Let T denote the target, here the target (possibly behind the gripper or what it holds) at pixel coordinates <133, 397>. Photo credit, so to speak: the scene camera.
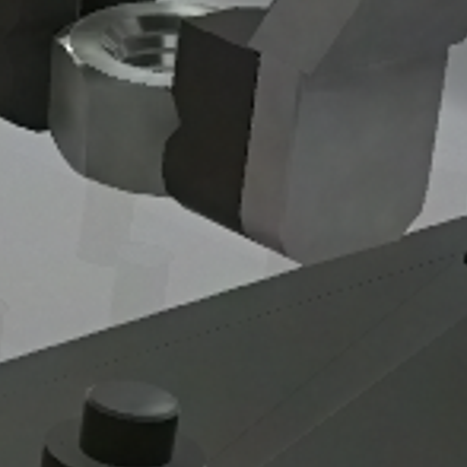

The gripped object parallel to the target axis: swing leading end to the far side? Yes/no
no
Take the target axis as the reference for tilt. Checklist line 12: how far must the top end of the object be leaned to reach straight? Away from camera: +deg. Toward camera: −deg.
4°
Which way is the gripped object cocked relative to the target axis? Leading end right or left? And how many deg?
right, 4°
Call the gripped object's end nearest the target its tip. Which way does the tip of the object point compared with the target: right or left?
Right
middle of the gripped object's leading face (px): (168,152)
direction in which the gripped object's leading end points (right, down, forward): [-0.05, 0.89, 0.45]
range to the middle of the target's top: 54.4 cm
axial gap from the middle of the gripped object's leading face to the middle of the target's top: 23 mm
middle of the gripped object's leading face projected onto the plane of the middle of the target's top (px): (131,401)
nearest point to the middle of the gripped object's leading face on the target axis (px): (170,149)
